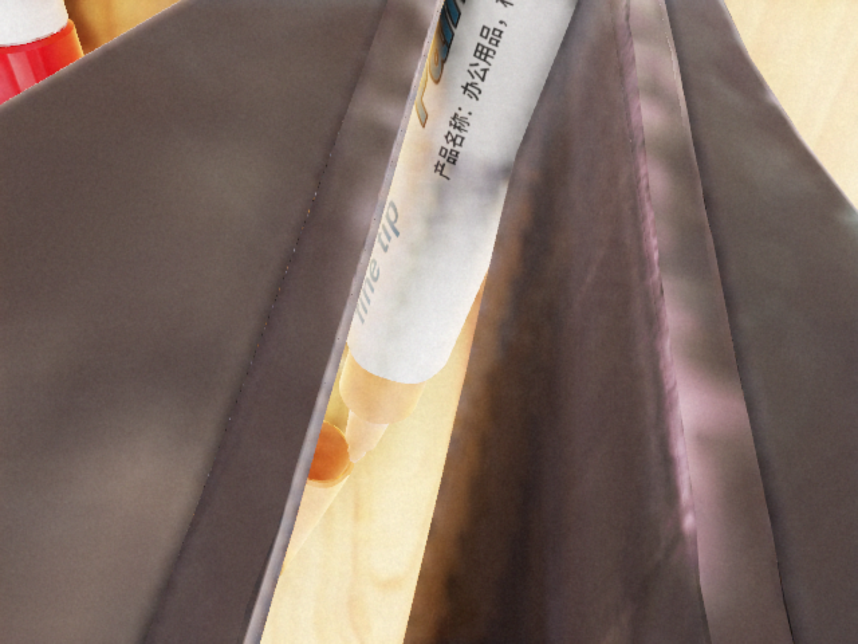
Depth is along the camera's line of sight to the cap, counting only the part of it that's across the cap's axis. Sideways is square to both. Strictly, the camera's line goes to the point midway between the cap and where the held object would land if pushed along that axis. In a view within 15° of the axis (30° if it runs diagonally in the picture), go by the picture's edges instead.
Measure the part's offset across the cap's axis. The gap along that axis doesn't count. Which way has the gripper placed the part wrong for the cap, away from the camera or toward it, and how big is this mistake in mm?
Toward the camera, 2.2 mm.

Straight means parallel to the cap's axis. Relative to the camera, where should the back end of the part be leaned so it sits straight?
Away from the camera

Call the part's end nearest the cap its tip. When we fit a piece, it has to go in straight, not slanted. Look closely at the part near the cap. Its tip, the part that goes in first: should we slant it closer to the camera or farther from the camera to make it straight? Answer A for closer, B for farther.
A

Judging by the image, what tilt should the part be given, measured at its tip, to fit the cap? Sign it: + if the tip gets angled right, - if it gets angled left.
-8°

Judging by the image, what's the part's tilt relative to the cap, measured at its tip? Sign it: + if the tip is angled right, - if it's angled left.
8°

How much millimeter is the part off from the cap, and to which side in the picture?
5.5 mm to the right
